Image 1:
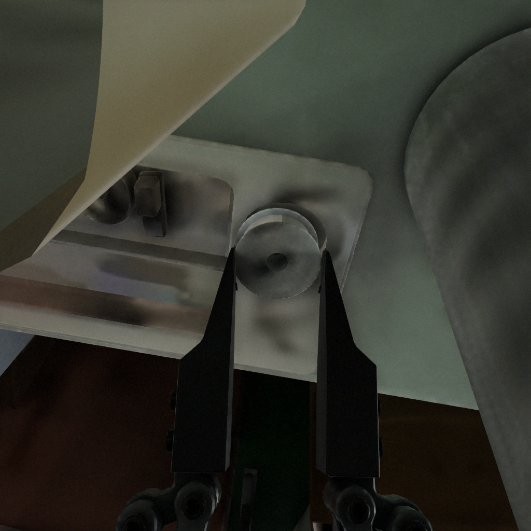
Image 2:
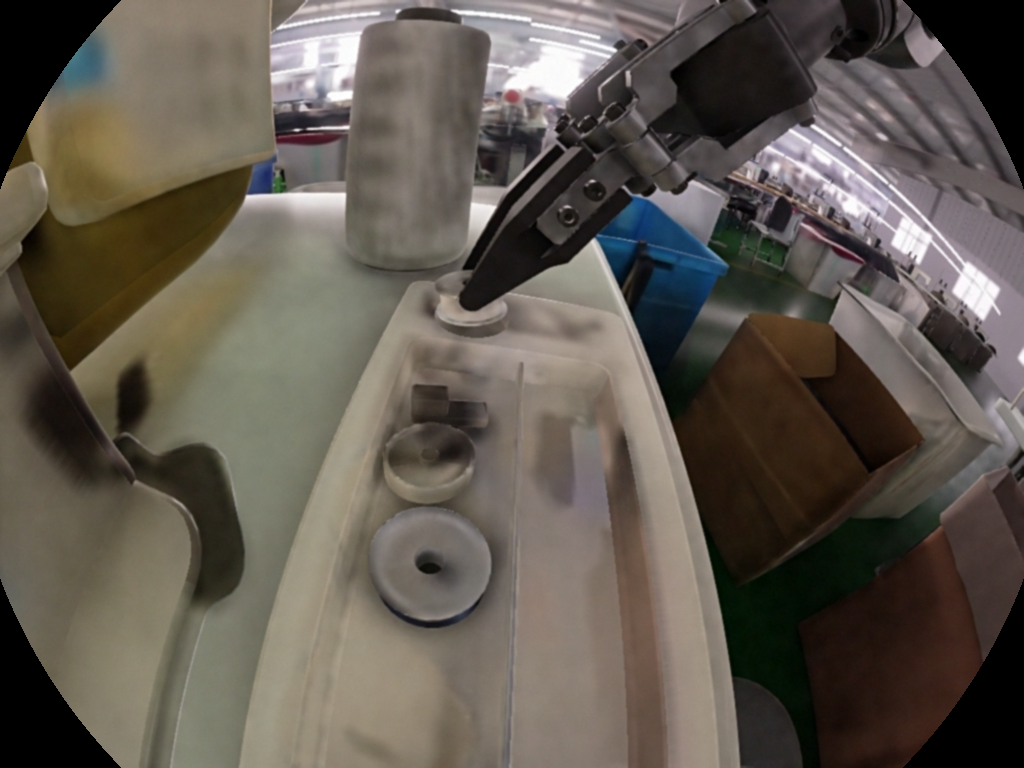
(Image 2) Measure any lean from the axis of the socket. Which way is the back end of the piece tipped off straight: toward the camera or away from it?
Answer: The back end is tipped away from the camera.
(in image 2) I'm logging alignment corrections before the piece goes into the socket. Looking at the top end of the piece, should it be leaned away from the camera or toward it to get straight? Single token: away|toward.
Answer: toward
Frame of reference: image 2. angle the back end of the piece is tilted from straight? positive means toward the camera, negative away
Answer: -5°
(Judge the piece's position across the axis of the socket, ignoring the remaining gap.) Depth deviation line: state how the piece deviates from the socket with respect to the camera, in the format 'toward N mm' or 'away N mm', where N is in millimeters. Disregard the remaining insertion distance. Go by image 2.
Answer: toward 1.6 mm
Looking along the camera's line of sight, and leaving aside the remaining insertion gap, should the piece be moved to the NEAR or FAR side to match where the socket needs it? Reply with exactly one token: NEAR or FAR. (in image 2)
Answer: FAR
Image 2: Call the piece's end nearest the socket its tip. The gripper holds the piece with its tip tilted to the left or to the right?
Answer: The tip is tilted to the right.
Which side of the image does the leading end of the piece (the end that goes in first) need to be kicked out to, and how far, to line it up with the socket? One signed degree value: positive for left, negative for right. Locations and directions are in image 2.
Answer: 8°
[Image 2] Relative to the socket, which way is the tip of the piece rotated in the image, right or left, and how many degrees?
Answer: Right, 8 degrees
